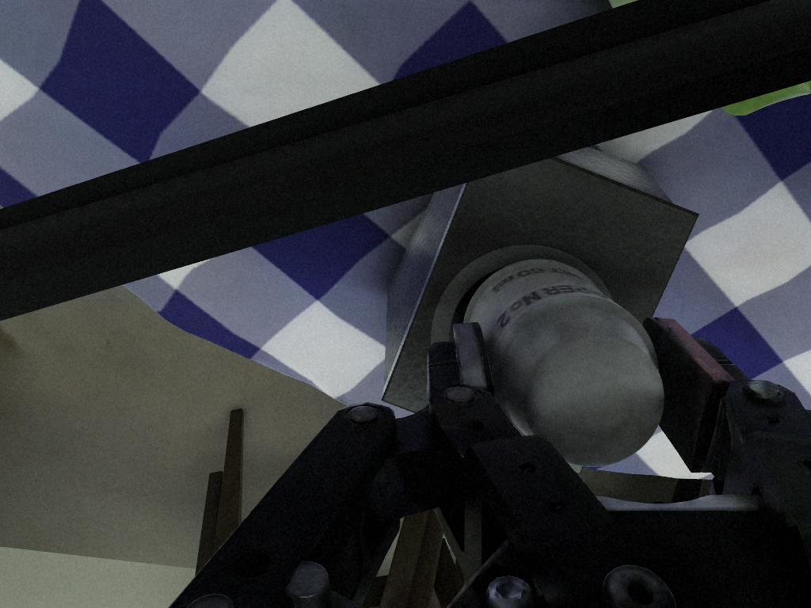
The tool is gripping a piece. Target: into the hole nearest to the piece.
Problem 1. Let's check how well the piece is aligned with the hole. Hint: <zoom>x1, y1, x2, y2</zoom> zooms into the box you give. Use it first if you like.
<zoom>410, 210, 690, 490</zoom>
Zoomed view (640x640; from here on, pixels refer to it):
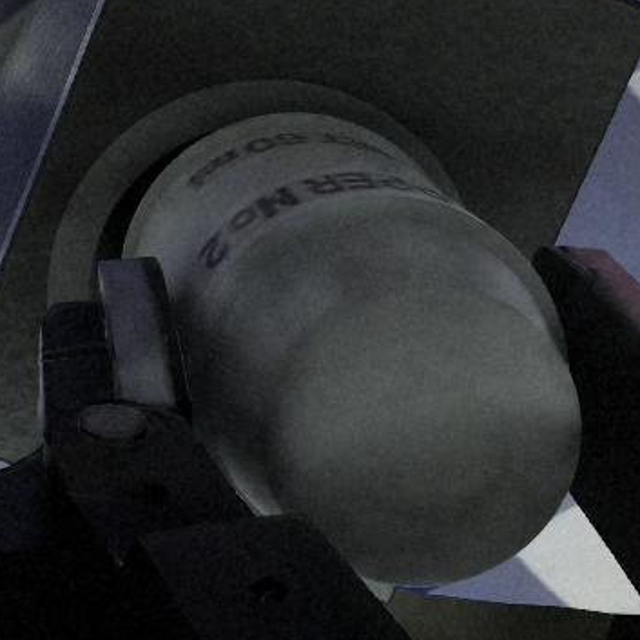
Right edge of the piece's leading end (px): (458, 280)
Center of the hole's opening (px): (262, 294)
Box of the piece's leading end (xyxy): [119, 112, 457, 441]

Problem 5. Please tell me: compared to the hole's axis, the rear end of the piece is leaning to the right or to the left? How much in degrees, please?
0 deg
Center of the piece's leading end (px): (288, 280)
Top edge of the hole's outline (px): (268, 122)
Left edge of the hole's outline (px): (88, 293)
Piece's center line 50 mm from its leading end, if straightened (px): (373, 380)
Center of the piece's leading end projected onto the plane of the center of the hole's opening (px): (286, 278)

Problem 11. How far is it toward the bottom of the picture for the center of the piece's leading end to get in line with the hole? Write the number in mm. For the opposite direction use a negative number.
2.3

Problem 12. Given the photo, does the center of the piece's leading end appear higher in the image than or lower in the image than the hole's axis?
Higher
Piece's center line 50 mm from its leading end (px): (375, 383)
